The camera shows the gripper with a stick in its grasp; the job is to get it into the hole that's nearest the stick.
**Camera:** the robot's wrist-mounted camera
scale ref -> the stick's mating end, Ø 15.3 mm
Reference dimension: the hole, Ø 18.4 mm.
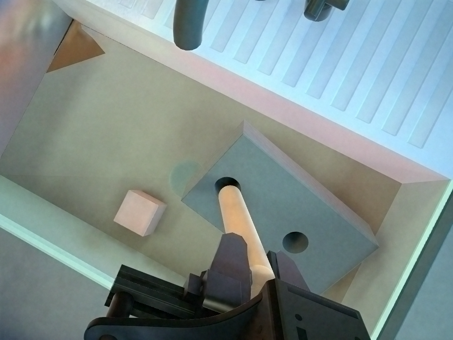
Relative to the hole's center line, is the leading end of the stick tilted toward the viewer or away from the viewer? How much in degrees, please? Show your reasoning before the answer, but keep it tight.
Leading end at (229, 196)
50 mm back along its center line: (238, 222)
If it were straight, that would be at (225, 238)
The difference has a component of 15.9 px toward the viewer
At about 1.58 px/mm, that's 15.9 / 1.58 = 10.1 mm
Its rear end leans asin(10.1 / 50) = 12° that way, so its leading end points away from the viewer
Answer: 12 degrees away
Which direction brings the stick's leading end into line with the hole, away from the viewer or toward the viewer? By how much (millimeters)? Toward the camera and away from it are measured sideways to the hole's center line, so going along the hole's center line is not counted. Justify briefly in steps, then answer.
Leading end at (229, 196), hole at (227, 189)
Gap along the axis ≈ 7.4 mm
Pushed straight in, it lands at (230, 191)
Its miss has a component of 1.5 px away from the viewer
Scale that way ≈ 1.33 px/mm
Offset = 1.5 / 1.33 = 1.1 mm
Answer: 1.1 mm toward
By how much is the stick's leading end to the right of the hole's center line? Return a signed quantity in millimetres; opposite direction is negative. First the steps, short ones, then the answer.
Leading end at (229, 196), hole at (227, 189)
Gap along the axis ≈ 7.4 mm
Pushed straight in, it lands at (230, 191)
Its miss has a component of 3.3 px to the right
Scale that way ≈ 1.49 px/mm
Offset = 3.3 / 1.49 = 2.2 mm
Answer: +2.2
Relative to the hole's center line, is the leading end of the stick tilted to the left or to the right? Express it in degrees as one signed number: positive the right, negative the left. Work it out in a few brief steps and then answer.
Leading end at (229, 196)
50 mm back along its center line: (238, 222)
If it were straight, that would be at (225, 238)
The difference has a component of 11.4 px to the right
At about 1.85 px/mm, that's 11.4 / 1.85 = 6.2 mm
Its rear end leans asin(6.2 / 50) = 7° that way, so its leading end points to the left
Answer: -7
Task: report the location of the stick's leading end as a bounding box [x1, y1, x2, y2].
[218, 185, 241, 207]
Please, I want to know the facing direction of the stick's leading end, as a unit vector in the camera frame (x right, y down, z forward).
[-0.09, -0.22, 0.97]
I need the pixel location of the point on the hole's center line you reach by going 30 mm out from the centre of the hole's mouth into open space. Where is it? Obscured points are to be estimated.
(224, 211)
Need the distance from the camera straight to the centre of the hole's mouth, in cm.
27.4 cm
